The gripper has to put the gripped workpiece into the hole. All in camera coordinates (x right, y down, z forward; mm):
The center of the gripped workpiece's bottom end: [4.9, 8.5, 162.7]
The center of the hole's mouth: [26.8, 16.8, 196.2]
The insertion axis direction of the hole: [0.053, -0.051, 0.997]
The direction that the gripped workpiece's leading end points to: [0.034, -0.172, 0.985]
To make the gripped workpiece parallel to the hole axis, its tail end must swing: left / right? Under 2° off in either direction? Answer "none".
none
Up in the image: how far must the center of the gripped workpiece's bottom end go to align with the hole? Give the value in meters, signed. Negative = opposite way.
-0.0100
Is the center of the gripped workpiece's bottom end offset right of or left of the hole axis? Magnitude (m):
Left, 0.0201 m
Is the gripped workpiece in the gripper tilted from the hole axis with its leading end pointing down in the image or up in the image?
Up
